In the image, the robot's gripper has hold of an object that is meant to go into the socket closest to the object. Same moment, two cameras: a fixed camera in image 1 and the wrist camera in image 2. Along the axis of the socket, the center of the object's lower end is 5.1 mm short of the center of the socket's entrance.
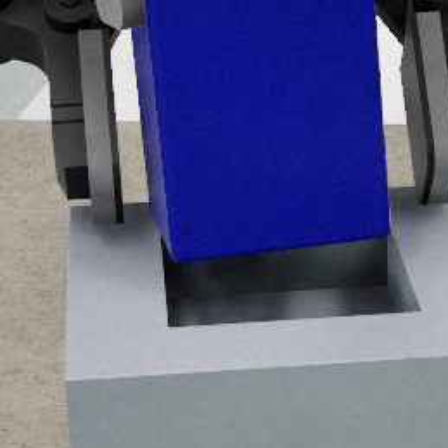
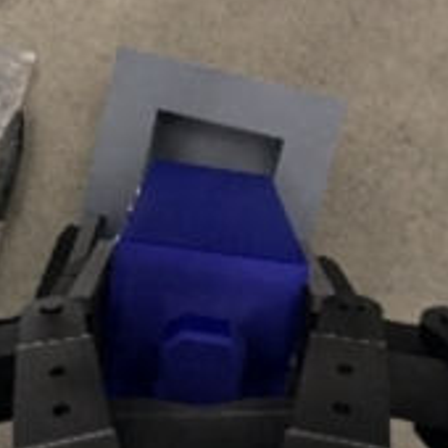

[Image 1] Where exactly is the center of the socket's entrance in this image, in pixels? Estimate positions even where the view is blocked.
[284, 271]
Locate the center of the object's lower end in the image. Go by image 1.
[266, 225]
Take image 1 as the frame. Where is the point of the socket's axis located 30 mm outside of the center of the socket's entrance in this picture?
[279, 131]
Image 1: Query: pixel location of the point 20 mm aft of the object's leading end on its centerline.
[258, 131]
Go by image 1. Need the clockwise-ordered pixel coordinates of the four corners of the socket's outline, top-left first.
[159, 233], [388, 219], [422, 312], [167, 329]
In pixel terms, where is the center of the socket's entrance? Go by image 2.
[205, 186]
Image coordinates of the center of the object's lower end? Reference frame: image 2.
[203, 223]
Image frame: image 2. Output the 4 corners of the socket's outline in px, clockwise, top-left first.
[157, 108], [284, 139], [253, 264], [127, 233]
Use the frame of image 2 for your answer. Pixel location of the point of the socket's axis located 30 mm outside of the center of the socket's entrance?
[204, 199]
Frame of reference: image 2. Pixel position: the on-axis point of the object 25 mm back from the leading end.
[202, 250]
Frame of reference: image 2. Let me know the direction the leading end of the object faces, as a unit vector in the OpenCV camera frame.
[0.02, -0.21, 0.98]
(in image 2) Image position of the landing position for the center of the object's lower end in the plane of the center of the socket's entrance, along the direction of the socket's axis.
[203, 221]
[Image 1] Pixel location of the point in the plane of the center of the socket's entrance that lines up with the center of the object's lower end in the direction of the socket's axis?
[267, 247]
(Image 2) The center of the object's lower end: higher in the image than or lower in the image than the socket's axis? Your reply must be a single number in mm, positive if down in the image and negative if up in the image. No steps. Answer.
13.2
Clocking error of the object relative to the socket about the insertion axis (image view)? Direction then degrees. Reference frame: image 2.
CCW 5 deg
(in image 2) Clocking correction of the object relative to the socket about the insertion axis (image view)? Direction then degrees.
CW 5 deg
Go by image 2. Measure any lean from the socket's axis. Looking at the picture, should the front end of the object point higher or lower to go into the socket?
lower
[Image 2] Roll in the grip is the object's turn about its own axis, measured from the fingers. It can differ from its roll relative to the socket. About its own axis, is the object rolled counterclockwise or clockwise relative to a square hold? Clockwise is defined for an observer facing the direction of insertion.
clockwise
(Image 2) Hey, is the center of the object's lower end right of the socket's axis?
no
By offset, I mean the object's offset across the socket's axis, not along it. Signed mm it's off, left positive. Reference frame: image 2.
0.7 mm
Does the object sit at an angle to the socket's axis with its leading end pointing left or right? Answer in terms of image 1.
right
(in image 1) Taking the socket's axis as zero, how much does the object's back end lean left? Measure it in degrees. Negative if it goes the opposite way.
3
